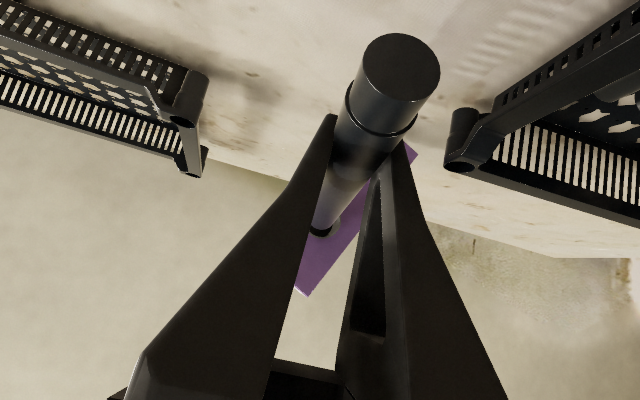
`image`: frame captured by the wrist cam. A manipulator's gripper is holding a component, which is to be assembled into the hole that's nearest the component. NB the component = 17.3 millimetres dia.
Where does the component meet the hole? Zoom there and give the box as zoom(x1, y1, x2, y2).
zoom(280, 160, 390, 270)
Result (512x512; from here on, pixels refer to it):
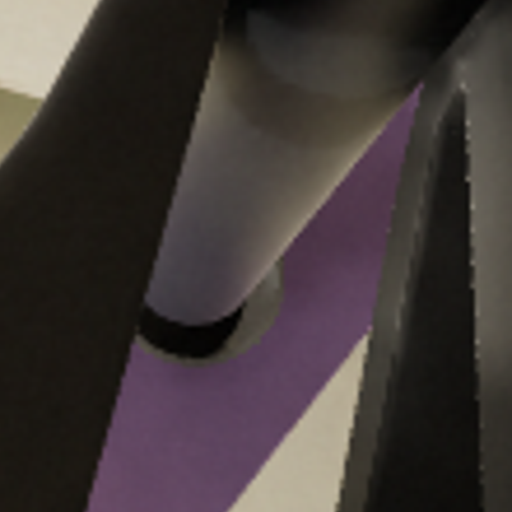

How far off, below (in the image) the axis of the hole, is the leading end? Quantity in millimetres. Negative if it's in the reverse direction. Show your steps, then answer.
Leading end at (192,259), hole at (195,272)
Gap along the axis ≈ 6.3 mm
Pushed straight in, it lands at (182,266)
Its miss has a component of 5.8 px up in the image
Scale that way ≈ 7.26 px/mm
Offset = 5.8 / 7.26 = 0.8 mm
Answer: -0.8

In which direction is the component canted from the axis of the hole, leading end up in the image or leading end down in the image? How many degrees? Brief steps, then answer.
Leading end at (192,259)
50 mm back along its center line: (249,154)
If it were straight, that would be at (303,188)
The difference has a component of 32.4 px up in the image
At about 9.9 px/mm, that's 32.4 / 9.9 = 3.3 mm
Its back end leans asin(3.3 / 50) = 4° that way, so its leading end points down in the image
Answer: Down, 4°

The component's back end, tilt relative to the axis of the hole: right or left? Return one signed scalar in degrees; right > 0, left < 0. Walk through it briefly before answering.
Leading end at (192,259)
50 mm back along its center line: (249,154)
If it were straight, that would be at (303,188)
The difference has a component of 52.9 px left
At about 9.75 px/mm, that's 52.9 / 9.75 = 5.4 mm
Its back end leans asin(5.4 / 50) = 6° that way, so its leading end points right
Answer: -6

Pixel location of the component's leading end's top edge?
(192,196)

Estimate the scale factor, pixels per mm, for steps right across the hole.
7.1

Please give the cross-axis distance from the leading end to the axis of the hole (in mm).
2.0 mm
